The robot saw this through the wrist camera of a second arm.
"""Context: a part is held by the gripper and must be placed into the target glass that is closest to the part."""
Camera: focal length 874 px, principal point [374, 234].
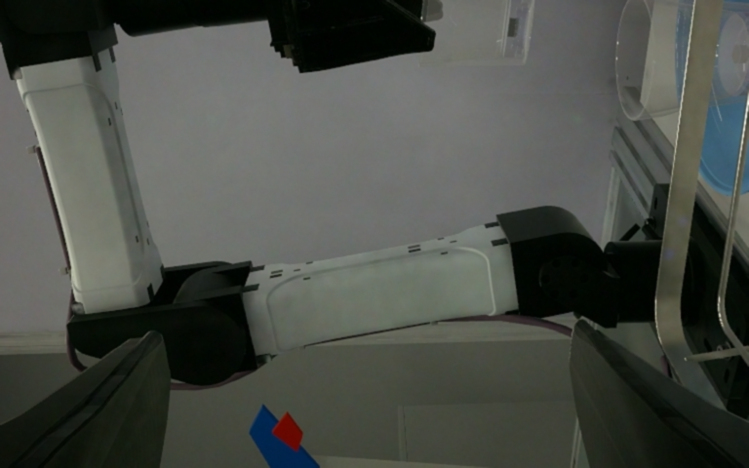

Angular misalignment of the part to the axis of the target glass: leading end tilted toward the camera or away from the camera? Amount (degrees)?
6.9 degrees toward
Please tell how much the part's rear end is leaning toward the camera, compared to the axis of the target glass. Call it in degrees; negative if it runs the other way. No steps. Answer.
-6.9
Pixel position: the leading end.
[529, 29]
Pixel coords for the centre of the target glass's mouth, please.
[633, 57]
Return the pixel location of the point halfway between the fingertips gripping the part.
[435, 9]
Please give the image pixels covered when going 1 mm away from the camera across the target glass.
0.5
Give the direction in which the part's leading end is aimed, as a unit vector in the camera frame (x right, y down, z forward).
[0.99, 0.12, -0.09]
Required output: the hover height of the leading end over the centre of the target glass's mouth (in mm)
68.0
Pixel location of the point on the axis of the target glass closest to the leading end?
[529, 60]
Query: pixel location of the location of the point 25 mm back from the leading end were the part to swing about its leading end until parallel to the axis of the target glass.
[490, 30]
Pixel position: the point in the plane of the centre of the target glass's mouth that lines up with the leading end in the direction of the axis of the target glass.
[634, 25]
